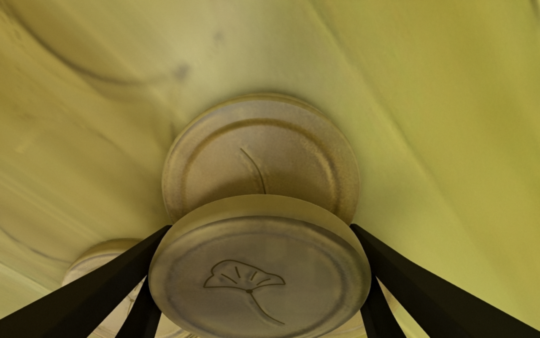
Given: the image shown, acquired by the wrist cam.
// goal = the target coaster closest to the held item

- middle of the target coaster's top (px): (262, 200)
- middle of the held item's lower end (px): (261, 273)
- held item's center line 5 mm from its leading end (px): (261, 285)
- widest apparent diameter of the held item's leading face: 205 px
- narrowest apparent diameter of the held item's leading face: 133 px
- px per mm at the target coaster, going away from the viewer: 2.2
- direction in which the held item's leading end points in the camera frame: [-0.01, -0.50, 0.86]
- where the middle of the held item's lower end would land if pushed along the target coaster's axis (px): (261, 251)
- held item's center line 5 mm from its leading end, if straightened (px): (261, 284)
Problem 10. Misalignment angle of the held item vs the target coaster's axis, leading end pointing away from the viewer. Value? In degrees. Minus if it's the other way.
-6
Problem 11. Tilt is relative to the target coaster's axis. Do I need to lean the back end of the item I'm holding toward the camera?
Yes.
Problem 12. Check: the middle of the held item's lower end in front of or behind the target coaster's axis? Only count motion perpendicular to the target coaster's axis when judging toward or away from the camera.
behind
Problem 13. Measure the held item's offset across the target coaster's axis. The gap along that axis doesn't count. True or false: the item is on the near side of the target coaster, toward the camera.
False
